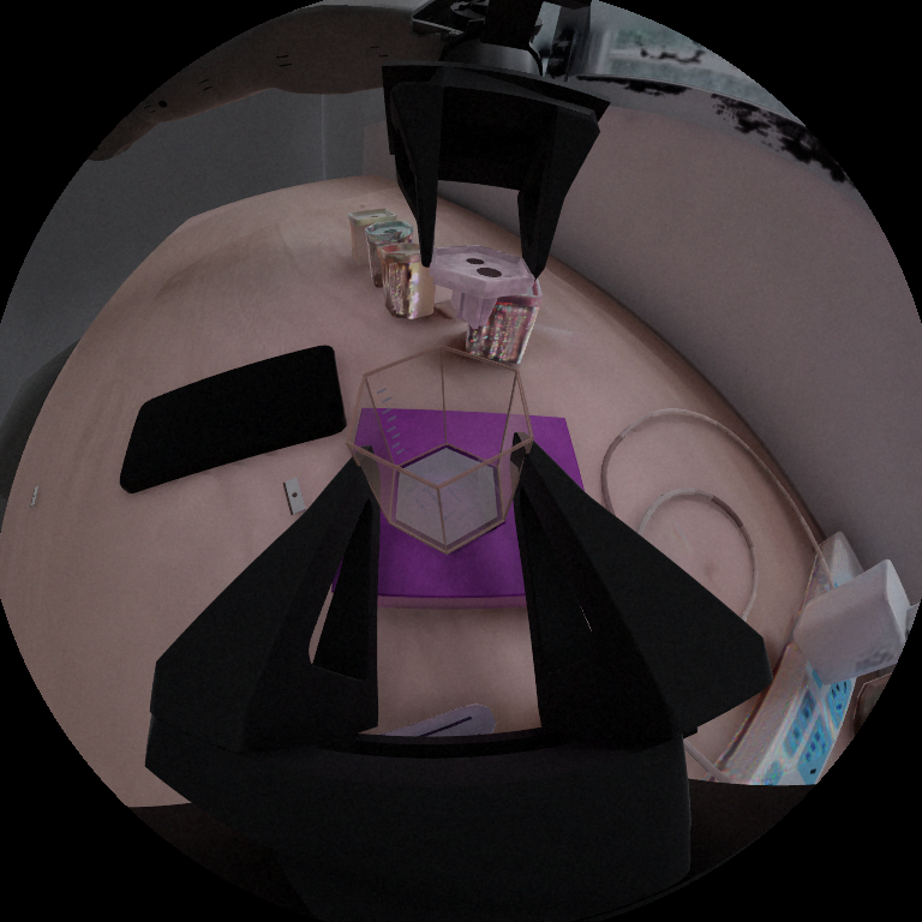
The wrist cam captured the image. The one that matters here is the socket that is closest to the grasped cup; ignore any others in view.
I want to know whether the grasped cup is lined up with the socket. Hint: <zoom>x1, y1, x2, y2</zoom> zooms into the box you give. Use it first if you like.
<zoom>290, 340, 570, 620</zoom>
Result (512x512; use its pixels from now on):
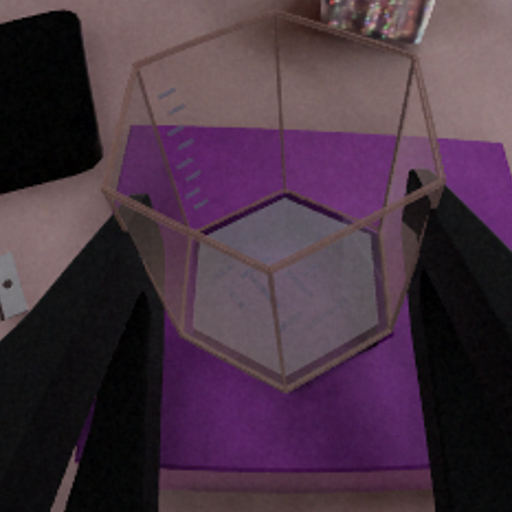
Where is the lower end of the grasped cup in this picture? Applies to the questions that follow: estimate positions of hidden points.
(285, 282)
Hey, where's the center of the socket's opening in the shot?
(290, 282)
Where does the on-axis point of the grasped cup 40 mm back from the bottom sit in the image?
(274, 131)
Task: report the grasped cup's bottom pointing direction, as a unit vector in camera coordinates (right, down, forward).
[0.00, 0.58, 0.81]
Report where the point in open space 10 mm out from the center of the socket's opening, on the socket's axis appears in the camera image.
(294, 255)
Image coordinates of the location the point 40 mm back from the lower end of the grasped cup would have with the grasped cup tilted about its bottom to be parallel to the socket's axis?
(304, 135)
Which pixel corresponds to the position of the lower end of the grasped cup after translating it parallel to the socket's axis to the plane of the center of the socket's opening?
(283, 298)
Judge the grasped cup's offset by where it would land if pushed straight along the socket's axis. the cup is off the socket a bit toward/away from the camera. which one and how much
toward, 4 mm
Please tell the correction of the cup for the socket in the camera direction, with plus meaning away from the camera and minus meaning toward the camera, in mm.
+4 mm
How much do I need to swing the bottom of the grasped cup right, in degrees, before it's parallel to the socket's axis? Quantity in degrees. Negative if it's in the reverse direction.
-6
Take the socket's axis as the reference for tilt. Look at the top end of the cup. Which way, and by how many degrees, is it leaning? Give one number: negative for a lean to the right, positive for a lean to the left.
+6°
